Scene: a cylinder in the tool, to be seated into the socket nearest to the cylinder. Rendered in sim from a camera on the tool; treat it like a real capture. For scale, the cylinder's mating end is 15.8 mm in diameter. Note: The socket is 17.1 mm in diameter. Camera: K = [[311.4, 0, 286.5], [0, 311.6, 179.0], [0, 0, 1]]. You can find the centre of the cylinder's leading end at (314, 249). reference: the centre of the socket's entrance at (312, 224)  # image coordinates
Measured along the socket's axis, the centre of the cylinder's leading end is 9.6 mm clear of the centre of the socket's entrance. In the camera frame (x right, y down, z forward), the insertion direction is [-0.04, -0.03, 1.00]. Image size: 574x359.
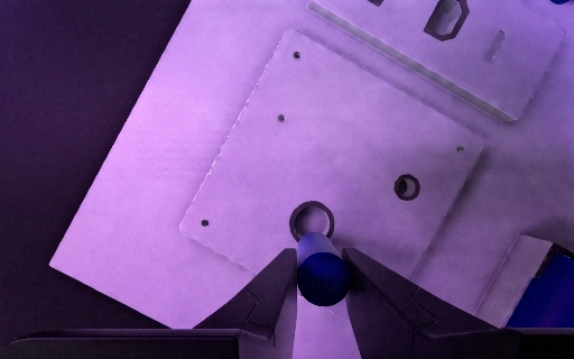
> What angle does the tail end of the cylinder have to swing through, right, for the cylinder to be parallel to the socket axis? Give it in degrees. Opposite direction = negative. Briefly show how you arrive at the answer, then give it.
Leading end at (314, 249)
30 mm back along its center line: (319, 264)
If it were straight, that would be at (325, 271)
The difference has a component of 6.2 px left
At about 2.82 px/mm, that's 6.2 / 2.82 = 2.2 mm
Its tail end leans asin(2.2 / 30) = 4° that way, so its leading end points right
So: 4

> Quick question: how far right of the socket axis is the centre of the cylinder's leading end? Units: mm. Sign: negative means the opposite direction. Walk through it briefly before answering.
Leading end at (314, 249), socket at (312, 224)
Gap along the axis ≈ 9.6 mm
Pushed straight in, it lands at (312, 244)
Its miss has a component of 0.2 px right
Scale that way ≈ 2.08 px/mm
Offset = 0.2 / 2.08 = 0.1 mm
So: 0.1

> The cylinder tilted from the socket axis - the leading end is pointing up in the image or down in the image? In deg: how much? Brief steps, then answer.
Leading end at (314, 249)
30 mm back along its center line: (319, 264)
If it were straight, that would be at (325, 271)
The difference has a component of 7.2 px up in the image
At about 2.81 px/mm, that's 7.2 / 2.81 = 2.6 mm
Its tail end leans asin(2.6 / 30) = 5° that way, so its leading end points down in the image
So: 5° down

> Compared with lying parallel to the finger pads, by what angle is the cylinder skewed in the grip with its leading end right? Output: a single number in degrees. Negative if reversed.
1

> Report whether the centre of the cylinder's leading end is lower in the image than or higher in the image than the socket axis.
Lower

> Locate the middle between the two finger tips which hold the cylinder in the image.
(315, 262)

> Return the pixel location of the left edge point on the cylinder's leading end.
(297, 249)

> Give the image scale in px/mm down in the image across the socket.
2.1

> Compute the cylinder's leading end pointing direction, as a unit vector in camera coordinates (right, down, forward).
[0.04, 0.05, 1.00]

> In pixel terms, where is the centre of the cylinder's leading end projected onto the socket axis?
(314, 228)
